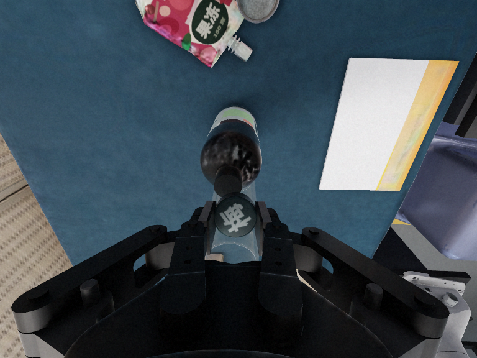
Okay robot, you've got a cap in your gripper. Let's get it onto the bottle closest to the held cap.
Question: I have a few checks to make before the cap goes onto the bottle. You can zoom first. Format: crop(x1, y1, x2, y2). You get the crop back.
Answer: crop(180, 160, 280, 260)
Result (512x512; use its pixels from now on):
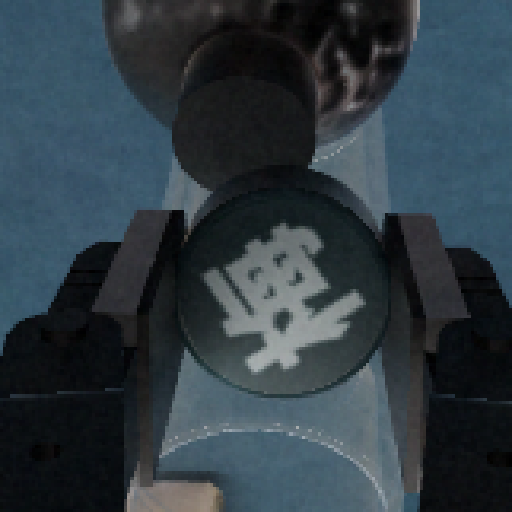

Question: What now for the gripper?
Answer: Tilt the cap's rear end 21° to the far side, pivoting on its leading end. Move the cap 7.8 mm left and 3.3 mm to the near side. Then guide it straight on.
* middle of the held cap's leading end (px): (283, 264)
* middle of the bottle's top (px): (243, 139)
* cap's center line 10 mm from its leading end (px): (282, 286)
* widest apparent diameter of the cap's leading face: 204 px
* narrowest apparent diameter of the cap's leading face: 195 px
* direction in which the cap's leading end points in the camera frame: [0.00, -0.16, 0.99]
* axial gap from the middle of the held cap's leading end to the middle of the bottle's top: 27.5 mm
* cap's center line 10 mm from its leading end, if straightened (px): (281, 309)
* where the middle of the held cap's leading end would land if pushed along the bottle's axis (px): (289, 160)
